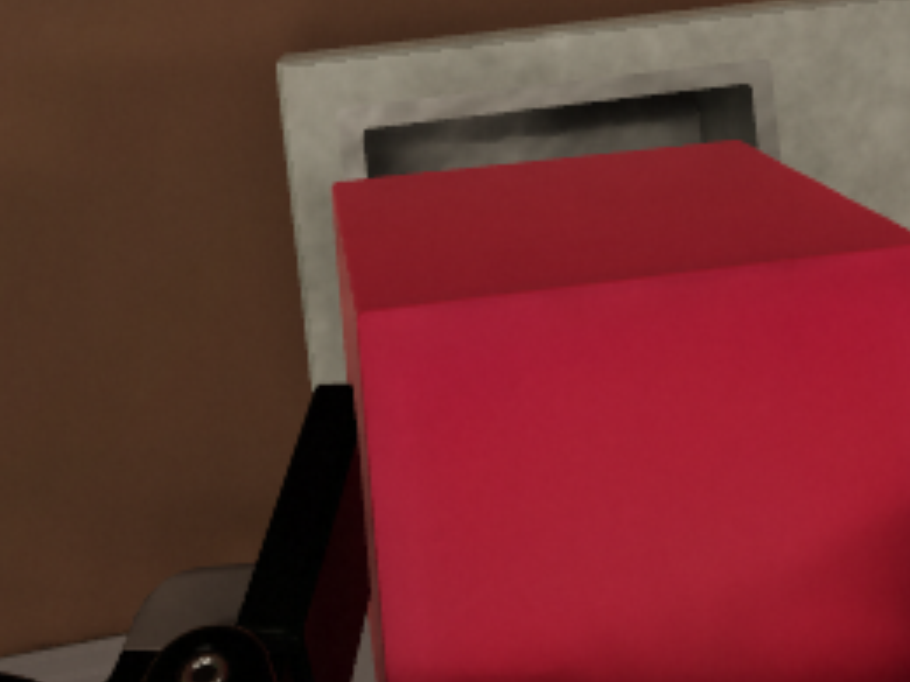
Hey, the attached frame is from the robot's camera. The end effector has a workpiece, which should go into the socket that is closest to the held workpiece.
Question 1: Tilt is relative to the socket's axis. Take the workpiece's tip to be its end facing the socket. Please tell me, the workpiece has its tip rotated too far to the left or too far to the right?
Too far to the left.
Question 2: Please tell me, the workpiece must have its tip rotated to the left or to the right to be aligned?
To the right.
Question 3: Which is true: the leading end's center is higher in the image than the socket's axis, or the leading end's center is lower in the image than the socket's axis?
lower
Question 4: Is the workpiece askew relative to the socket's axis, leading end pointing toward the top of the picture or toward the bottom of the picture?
up
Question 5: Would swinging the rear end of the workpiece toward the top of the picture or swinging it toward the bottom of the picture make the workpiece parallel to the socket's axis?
up
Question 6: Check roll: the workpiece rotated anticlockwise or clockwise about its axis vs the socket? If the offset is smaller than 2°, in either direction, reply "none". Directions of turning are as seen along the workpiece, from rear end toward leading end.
none
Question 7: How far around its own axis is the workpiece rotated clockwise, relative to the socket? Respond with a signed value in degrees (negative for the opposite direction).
1
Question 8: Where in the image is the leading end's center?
(554, 362)
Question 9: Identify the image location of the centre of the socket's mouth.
(581, 302)
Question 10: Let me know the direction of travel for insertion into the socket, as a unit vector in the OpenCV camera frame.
[-0.15, 0.00, 0.99]
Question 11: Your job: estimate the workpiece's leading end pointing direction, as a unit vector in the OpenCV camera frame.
[-0.18, -0.09, 0.98]
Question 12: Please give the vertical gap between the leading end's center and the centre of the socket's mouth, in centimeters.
1.72
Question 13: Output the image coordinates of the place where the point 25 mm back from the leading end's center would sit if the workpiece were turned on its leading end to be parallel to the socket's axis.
(587, 411)
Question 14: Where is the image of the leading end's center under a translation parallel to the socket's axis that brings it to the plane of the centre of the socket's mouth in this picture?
(536, 334)
